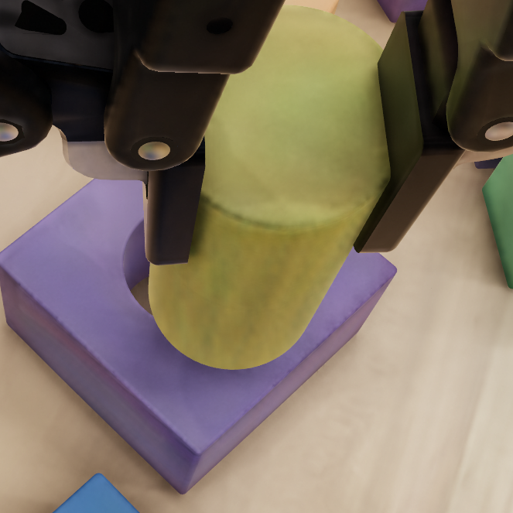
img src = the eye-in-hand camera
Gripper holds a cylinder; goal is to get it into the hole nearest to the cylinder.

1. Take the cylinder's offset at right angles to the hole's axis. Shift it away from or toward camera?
Away

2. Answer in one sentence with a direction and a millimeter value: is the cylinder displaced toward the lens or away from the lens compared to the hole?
It is displaced 19 mm toward the lens.

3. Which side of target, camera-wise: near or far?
Near.

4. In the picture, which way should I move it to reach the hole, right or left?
left

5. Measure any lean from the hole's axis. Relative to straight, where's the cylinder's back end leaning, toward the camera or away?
It's leaning toward the camera.

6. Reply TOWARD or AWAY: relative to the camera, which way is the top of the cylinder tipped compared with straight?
TOWARD

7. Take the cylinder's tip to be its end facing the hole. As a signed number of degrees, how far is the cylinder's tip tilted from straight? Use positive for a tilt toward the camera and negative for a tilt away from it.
-8°
